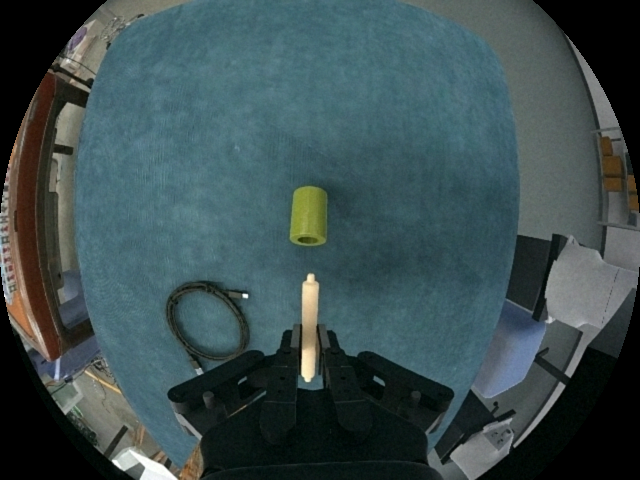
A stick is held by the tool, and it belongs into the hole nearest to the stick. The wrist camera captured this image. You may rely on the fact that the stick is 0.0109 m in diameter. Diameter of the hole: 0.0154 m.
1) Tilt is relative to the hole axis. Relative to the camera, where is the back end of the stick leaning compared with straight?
Away from the camera

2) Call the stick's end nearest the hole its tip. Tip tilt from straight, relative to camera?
29° toward the camera.

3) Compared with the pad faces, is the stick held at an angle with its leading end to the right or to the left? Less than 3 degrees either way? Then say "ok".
ok

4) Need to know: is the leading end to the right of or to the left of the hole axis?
Right

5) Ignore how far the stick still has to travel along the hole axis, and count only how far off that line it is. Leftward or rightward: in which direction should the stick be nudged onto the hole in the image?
Leftward

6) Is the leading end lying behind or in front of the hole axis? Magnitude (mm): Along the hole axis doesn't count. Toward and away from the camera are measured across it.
Can't tell exactly from this view: probably between 13 mm in front and 3 mm in front. I'd look again from closer, or from another side.

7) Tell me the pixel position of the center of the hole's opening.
(308, 240)

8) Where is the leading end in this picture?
(311, 274)

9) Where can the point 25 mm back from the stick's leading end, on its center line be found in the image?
(309, 307)

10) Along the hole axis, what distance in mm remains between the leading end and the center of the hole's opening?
26 mm

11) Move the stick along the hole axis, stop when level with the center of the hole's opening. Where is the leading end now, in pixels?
(312, 238)

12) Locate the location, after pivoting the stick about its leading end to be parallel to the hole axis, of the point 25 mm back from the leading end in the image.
(309, 311)
